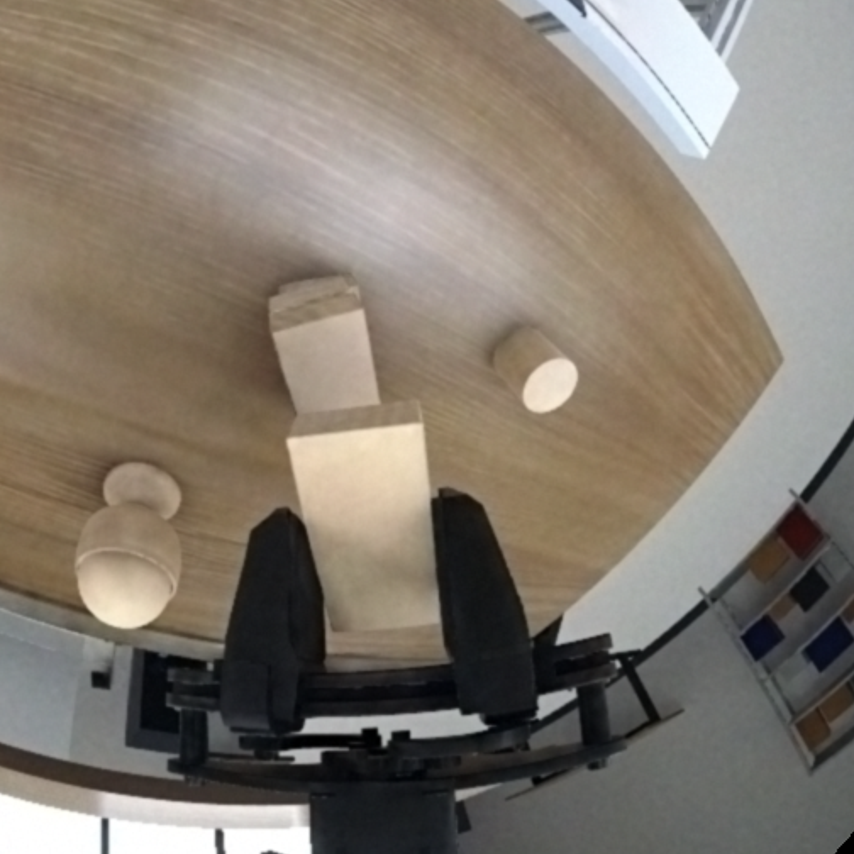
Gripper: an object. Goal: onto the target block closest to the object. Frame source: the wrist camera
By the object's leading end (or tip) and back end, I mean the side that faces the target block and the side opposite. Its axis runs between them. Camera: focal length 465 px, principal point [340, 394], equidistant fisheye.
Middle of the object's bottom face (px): [373, 512]
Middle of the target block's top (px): [335, 398]
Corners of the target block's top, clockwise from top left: [270, 332], [364, 309], [388, 452], [311, 471]
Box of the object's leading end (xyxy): [296, 398, 436, 597]
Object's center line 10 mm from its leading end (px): [372, 533]
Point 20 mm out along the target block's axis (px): [345, 434]
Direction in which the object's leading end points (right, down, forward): [0.09, -0.31, 0.95]
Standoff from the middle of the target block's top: 48.9 mm
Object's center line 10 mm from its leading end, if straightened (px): [382, 540]
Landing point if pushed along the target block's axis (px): [342, 408]

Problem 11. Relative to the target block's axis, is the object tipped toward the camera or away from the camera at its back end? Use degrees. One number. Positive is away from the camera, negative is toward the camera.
-18

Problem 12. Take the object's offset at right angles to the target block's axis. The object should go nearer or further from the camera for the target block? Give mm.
Nearer, 5.0 mm.

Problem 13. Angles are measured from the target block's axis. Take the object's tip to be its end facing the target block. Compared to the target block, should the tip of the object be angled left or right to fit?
Left.

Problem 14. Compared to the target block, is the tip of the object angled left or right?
Right.

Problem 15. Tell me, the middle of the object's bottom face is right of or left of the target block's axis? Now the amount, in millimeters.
1.3 mm right

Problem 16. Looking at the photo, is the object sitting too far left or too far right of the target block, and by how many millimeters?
Too far right, 1.3 mm

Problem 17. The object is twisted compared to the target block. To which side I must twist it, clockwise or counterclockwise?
Counterclockwise
